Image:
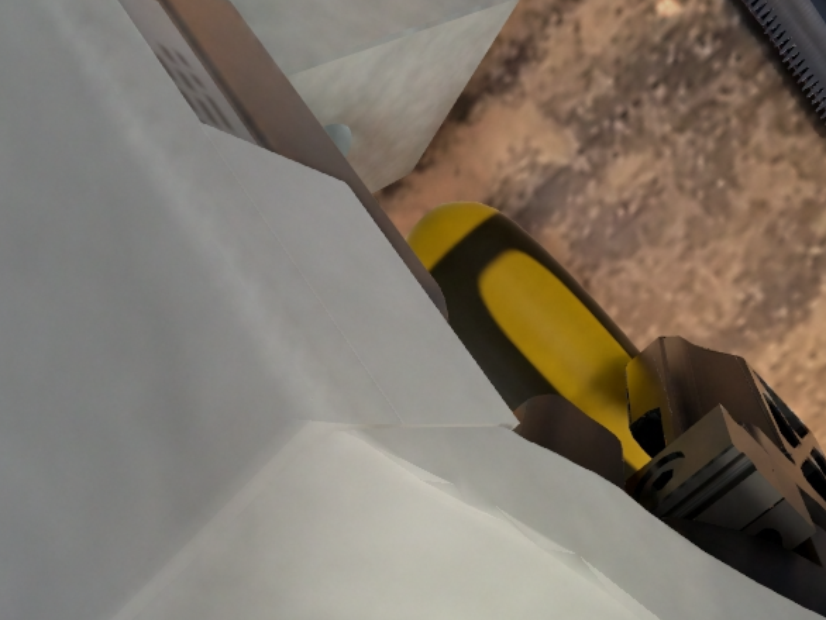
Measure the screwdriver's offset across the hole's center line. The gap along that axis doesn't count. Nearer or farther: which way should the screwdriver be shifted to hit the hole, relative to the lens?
Nearer
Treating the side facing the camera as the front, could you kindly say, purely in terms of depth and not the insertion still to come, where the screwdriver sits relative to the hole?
Behind it
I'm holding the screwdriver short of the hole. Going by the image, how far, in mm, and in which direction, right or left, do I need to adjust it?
12.2 mm, left
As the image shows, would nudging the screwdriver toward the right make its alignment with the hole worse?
Yes
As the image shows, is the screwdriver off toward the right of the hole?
Yes
